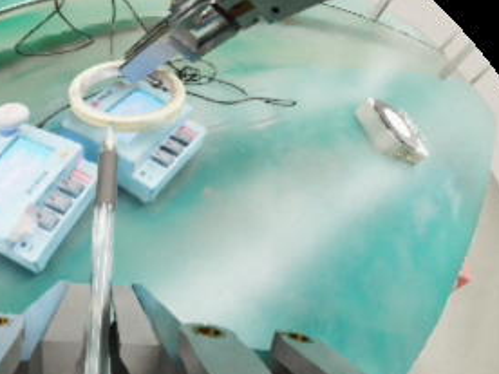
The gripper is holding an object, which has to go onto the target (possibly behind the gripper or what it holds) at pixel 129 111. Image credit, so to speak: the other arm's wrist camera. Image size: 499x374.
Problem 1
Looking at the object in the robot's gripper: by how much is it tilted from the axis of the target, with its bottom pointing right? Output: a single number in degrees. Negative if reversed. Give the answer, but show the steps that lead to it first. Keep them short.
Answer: Bottom at (126, 97)
10 mm back along its center line: (126, 89)
If it were straight, that would be at (128, 89)
The difference has a component of 1.4 px left
At about 1.23 px/mm, that's 1.4 / 1.23 = 1.1 mm
Its back end leans asin(1.1 / 10) = 6° that way, so its bottom points right
=> 6
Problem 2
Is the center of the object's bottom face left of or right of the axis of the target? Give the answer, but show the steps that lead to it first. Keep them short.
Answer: Bottom at (126, 97), target at (129, 111)
Gap along the axis ≈ 14.3 mm
Pushed straight on, it lands at (125, 109)
Its miss has a component of 4.9 px left
Scale that way ≈ 1.15 px/mm
Offset = 4.9 / 1.15 = 4.3 mm
=> Left
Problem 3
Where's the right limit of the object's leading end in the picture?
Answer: (183, 102)
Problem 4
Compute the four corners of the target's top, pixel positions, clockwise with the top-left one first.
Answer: (58, 124), (126, 74), (193, 106), (134, 162)
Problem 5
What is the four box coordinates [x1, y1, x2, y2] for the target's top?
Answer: [58, 74, 193, 162]
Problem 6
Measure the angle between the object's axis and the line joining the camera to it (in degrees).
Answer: 52
